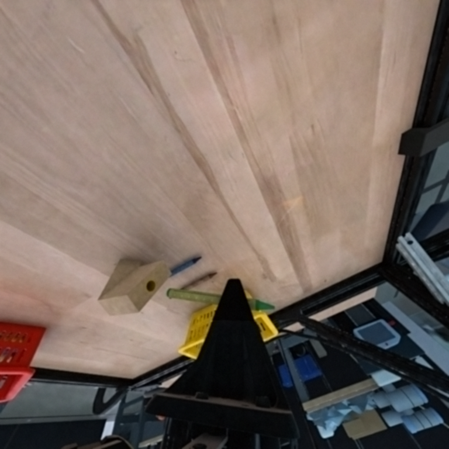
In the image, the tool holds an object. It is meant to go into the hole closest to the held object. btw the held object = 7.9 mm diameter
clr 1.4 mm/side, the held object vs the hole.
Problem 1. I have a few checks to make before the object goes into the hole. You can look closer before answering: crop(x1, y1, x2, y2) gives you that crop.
crop(120, 260, 220, 360)
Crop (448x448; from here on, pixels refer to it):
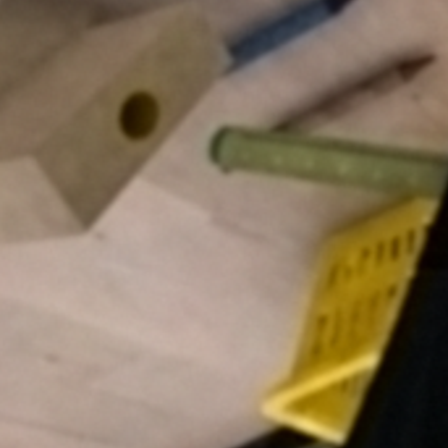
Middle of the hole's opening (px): [139, 115]
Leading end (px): [219, 145]
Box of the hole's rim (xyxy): [118, 90, 159, 140]
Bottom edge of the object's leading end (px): [216, 165]
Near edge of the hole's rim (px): [118, 118]
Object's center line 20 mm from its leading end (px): [306, 157]
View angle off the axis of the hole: 38.8°
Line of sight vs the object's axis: 55.3°
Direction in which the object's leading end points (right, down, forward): [-0.96, 0.02, 0.29]
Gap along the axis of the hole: 29.1 mm
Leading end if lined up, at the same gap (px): [234, 96]
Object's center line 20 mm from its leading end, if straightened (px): [297, 132]
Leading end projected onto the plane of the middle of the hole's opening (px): [121, 161]
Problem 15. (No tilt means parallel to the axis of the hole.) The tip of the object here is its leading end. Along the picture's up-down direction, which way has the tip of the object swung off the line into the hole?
Upward
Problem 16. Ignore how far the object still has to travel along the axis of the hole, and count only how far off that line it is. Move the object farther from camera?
Yes
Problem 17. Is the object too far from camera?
No
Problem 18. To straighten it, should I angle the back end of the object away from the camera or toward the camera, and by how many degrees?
Toward the camera, 9.4 degrees
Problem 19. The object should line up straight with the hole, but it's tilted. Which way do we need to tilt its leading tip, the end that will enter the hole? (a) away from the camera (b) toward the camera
a
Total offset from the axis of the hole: 10.1 mm
